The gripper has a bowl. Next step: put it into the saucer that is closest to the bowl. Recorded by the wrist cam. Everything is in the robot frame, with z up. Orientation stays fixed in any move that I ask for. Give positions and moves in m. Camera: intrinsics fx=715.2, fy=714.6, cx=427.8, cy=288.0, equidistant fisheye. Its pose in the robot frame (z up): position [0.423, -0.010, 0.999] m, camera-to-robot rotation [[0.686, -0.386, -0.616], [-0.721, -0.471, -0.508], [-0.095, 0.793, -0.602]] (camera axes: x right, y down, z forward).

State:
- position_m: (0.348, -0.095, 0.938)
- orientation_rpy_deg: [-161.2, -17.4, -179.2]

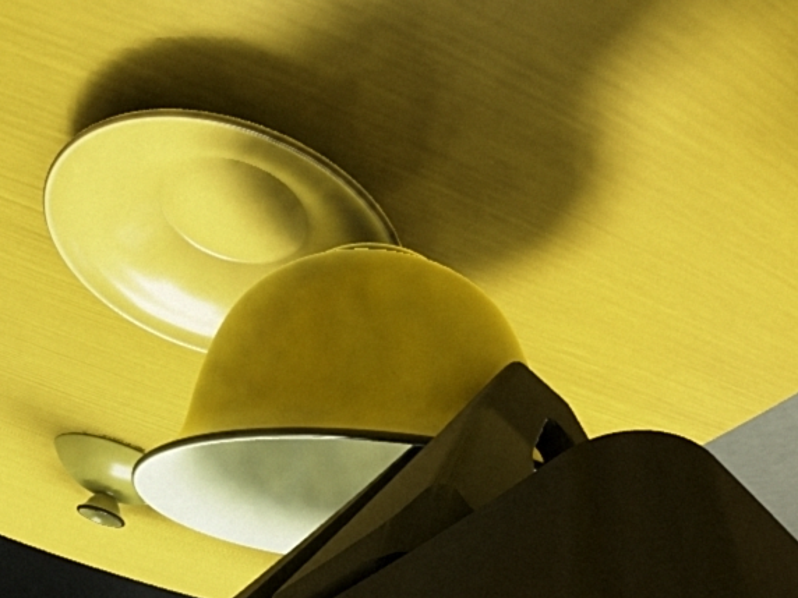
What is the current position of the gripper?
(0.348, -0.095, 0.938)

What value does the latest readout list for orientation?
[-161.2, -17.4, -179.2]

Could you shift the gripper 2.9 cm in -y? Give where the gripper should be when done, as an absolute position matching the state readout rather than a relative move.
(0.348, -0.124, 0.938)
